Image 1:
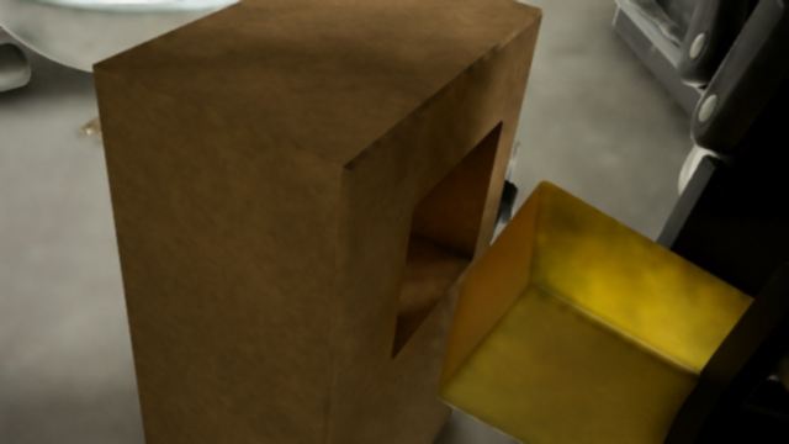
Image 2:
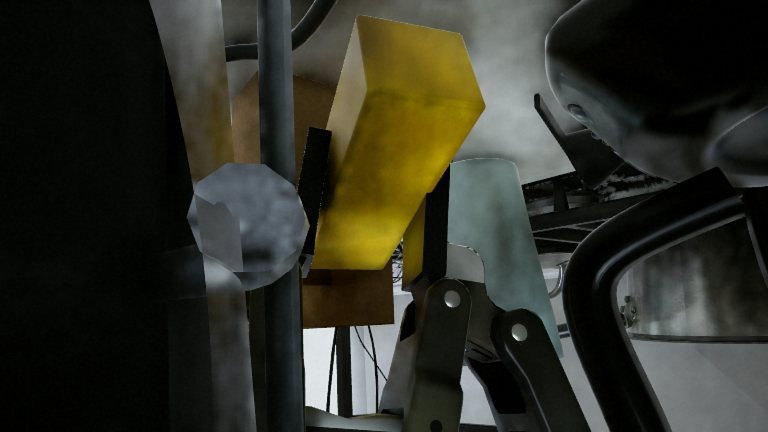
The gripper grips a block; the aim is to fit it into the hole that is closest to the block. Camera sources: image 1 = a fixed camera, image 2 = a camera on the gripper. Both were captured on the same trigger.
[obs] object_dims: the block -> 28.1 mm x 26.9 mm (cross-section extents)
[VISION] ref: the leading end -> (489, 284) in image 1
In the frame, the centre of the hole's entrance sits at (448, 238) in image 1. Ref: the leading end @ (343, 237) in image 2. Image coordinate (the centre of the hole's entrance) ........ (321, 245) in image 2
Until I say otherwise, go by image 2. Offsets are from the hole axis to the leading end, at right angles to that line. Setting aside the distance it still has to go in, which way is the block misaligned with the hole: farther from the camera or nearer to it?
Farther
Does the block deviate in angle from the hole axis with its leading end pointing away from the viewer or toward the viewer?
away
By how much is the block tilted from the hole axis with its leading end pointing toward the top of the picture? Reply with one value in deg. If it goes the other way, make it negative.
-25
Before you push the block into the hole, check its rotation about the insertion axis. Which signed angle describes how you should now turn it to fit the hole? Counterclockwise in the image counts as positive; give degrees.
+4°
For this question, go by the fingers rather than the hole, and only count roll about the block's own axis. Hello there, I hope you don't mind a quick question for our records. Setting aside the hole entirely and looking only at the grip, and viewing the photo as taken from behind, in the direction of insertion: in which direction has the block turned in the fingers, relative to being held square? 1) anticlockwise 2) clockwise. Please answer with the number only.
1
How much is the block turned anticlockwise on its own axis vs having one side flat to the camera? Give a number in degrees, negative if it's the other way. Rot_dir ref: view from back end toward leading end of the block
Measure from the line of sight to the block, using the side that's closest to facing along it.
+25
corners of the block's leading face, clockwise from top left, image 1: (543, 174), (531, 285), (432, 399), (458, 283)
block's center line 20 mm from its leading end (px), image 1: (599, 344)
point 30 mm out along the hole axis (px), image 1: (630, 314)
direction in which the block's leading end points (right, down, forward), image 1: [-0.87, -0.48, -0.11]
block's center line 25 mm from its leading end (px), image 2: (359, 199)
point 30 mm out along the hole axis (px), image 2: (364, 233)
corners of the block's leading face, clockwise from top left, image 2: (304, 205), (374, 209), (383, 270), (307, 270)
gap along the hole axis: 9.4 mm
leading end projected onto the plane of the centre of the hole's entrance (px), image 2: (330, 241)
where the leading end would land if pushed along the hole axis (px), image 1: (435, 260)
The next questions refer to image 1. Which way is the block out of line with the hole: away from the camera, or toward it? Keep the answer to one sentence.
It is out of line toward the camera.
